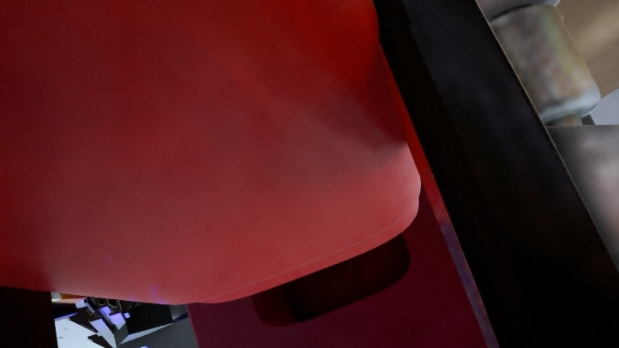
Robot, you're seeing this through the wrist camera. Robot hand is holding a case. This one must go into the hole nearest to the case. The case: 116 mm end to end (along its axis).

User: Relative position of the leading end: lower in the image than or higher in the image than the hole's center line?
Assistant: higher

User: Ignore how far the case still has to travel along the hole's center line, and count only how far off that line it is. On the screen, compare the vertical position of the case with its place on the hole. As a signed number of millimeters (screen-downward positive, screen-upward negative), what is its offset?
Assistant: -4.9 mm

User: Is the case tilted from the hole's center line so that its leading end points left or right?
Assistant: left

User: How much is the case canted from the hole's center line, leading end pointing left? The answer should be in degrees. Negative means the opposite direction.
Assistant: 7

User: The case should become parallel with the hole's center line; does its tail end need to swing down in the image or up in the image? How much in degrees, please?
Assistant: down, 2 deg

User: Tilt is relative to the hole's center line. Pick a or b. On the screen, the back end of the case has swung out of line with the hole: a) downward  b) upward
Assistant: b

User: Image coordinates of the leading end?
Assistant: [289, 216]

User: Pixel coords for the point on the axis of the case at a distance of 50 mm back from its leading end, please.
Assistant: [168, 125]

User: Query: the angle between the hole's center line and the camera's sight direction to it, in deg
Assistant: 17 deg

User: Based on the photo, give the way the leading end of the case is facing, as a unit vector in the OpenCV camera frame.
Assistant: [0.16, 0.23, 0.96]

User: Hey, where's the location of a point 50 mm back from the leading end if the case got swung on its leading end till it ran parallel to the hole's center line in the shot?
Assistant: [101, 152]

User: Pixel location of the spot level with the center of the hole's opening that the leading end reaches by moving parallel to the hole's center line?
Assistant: [377, 246]

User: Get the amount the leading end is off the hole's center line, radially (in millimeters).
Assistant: 14.5 mm
